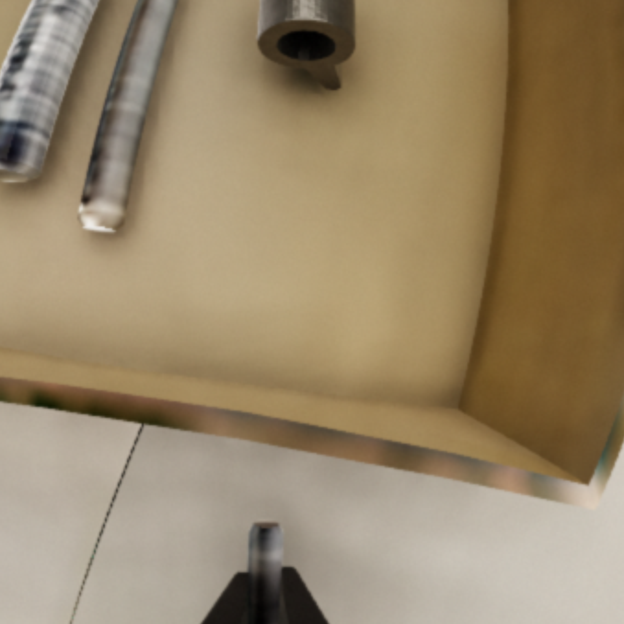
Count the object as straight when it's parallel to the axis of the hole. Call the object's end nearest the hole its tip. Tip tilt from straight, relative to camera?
4° away from the camera.
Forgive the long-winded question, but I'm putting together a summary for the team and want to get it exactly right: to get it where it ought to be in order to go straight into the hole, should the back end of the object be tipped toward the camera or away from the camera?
Away
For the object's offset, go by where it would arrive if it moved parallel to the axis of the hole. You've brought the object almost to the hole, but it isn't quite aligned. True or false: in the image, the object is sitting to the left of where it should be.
True
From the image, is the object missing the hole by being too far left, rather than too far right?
Yes
